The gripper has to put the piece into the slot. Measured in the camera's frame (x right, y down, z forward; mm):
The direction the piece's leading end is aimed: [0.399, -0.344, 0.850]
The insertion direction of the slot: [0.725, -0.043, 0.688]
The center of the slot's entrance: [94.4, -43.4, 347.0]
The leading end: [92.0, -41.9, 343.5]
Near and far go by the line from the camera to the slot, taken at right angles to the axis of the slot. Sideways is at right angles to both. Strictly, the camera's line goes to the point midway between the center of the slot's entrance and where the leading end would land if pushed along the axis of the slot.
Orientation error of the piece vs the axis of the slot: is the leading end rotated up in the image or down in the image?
Up
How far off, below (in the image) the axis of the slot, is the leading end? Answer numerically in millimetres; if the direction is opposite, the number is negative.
1
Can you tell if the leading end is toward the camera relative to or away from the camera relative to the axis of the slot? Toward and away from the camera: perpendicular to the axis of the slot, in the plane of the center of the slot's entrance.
Toward
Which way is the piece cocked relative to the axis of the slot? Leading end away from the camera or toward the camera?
Away
